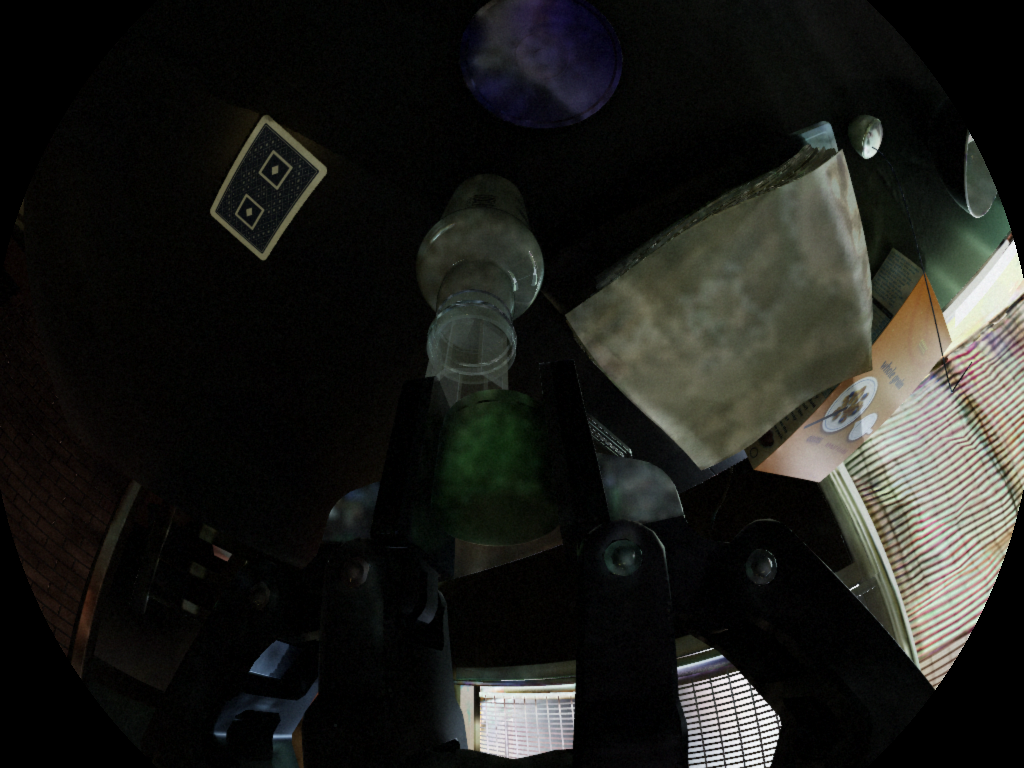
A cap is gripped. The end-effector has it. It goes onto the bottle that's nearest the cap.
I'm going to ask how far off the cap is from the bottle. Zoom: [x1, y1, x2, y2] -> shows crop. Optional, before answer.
[350, 260, 620, 530]
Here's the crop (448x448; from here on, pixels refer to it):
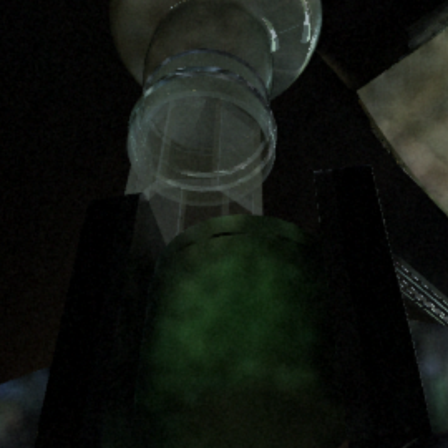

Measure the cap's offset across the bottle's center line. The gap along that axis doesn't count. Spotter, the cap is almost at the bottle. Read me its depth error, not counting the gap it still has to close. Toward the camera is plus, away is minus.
-3.2 mm

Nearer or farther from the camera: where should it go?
nearer

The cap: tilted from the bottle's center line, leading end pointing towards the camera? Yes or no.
no
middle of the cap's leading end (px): (245, 283)
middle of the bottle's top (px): (193, 232)
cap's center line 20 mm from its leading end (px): (244, 411)
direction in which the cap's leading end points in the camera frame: [-0.02, -0.63, 0.77]

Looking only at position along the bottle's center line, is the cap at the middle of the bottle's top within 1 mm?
no
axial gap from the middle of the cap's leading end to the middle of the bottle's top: 6.2 mm
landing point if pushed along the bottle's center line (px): (245, 250)
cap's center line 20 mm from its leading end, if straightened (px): (246, 417)
